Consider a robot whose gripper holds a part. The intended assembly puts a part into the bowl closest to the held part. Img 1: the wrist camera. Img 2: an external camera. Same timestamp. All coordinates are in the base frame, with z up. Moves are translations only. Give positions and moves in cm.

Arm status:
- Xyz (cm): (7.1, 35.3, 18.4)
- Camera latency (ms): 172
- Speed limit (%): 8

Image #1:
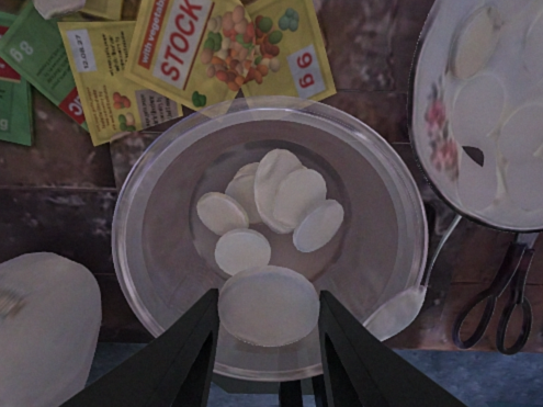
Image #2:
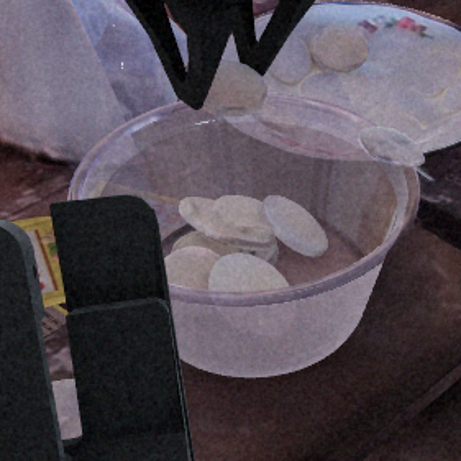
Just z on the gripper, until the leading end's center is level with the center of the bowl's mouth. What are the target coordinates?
(7.1, 35.3, 13.4)
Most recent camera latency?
172 ms
